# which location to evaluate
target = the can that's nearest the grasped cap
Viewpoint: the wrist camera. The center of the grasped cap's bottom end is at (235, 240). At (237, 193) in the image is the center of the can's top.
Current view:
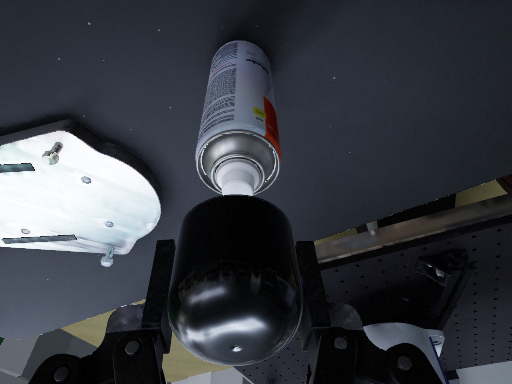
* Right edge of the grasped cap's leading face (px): (292, 240)
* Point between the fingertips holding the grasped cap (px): (236, 248)
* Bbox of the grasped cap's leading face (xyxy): [177, 193, 293, 277]
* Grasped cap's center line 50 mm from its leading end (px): (235, 341)
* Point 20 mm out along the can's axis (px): (237, 219)
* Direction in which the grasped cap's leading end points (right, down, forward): [-0.05, -0.59, 0.81]
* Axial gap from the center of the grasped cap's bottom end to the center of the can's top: 38 mm
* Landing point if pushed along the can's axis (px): (237, 185)

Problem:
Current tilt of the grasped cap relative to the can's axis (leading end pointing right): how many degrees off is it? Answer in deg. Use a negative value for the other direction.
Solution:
-1

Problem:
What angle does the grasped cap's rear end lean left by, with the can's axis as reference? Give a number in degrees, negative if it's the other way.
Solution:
-1

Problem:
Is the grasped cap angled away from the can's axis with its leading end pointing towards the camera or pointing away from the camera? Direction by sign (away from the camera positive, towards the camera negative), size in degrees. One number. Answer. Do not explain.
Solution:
6

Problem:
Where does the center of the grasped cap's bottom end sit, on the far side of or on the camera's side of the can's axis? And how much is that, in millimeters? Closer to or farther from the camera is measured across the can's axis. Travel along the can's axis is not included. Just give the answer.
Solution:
Camera's side, 6 mm

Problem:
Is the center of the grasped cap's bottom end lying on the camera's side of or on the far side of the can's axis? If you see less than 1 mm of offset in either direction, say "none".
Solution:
Camera's side
